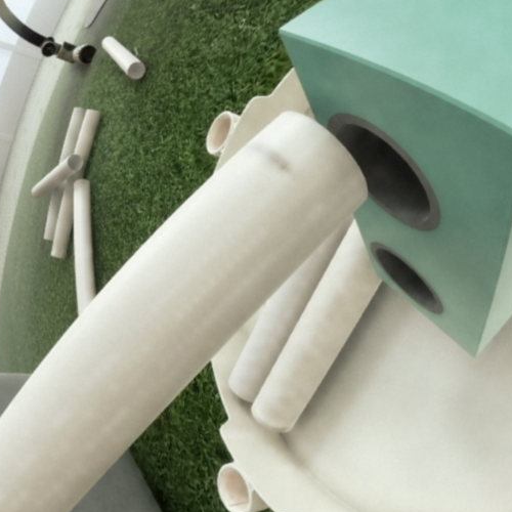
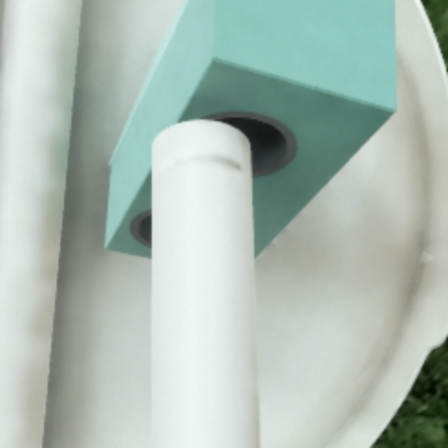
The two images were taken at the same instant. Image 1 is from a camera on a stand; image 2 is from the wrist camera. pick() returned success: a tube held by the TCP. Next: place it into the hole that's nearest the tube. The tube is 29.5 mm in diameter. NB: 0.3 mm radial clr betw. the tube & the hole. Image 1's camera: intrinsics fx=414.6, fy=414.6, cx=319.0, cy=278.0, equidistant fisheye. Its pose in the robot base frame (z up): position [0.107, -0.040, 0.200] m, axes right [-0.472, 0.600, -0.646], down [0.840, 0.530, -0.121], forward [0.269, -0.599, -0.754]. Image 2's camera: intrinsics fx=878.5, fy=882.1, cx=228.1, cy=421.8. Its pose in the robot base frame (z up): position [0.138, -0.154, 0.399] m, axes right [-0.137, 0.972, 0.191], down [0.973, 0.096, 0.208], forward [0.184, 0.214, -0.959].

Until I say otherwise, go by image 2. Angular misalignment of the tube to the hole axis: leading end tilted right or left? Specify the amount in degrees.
Left, 3 degrees

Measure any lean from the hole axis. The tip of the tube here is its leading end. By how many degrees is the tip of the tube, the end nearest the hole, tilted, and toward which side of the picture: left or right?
3° to the left

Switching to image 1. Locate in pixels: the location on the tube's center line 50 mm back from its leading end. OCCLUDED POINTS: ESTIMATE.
[174, 305]

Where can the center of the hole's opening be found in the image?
[381, 174]

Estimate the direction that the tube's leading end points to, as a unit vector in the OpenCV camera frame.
[0.68, -0.71, 0.15]

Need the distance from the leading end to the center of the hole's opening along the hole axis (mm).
6.2 mm

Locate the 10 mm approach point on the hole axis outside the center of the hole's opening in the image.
[352, 202]

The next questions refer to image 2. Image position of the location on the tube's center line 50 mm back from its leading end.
[203, 304]

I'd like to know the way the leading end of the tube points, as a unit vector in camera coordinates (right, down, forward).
[-0.02, -0.96, 0.27]

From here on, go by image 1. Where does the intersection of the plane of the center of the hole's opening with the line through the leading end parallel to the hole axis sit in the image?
[340, 142]

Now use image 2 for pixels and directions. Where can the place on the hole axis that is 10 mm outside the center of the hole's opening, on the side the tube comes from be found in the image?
[237, 175]

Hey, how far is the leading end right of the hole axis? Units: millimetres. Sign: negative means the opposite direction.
-11.4

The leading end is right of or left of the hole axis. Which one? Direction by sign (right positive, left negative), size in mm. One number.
-11.4

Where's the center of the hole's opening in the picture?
[238, 147]

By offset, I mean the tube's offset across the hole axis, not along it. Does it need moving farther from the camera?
Yes.

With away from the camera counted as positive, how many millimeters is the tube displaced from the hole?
-7.5 mm

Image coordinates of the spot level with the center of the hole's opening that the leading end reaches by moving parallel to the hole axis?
[202, 130]

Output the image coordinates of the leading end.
[201, 148]

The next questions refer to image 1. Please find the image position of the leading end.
[322, 157]
